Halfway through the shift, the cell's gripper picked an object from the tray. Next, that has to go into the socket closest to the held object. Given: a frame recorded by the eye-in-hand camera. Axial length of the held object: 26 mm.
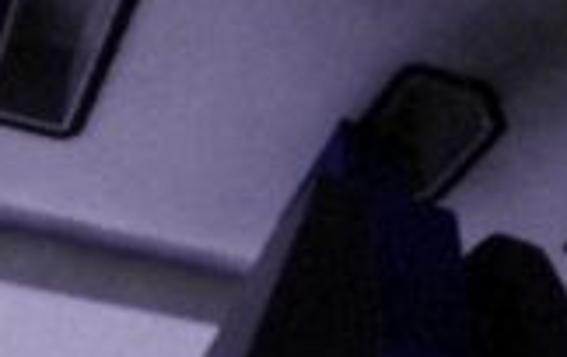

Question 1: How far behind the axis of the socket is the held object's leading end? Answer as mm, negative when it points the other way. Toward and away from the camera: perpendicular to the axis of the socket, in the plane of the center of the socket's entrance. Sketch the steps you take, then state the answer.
Leading end at (342, 185), socket at (412, 151)
Gap along the axis ≈ 1.3 mm
Pushed straight in, it lands at (341, 175)
Its miss has a component of 16.5 px away from the viewer
Scale that way ≈ 6.05 px/mm
Offset = 16.5 / 6.05 = 2.7 mm
=> +2.7
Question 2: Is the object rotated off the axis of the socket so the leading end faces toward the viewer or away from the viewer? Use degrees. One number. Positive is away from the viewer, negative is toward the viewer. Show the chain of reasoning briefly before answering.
If it were straight, the object would be seen about 53° from end-on
It's seen about 46° from end-on
Its back end leans 53 - 46 = 7° toward the viewer, so its leading end points away from the viewer
=> +7
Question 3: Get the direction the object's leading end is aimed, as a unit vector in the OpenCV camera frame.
[0.06, -0.66, 0.75]
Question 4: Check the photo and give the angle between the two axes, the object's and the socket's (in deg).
8
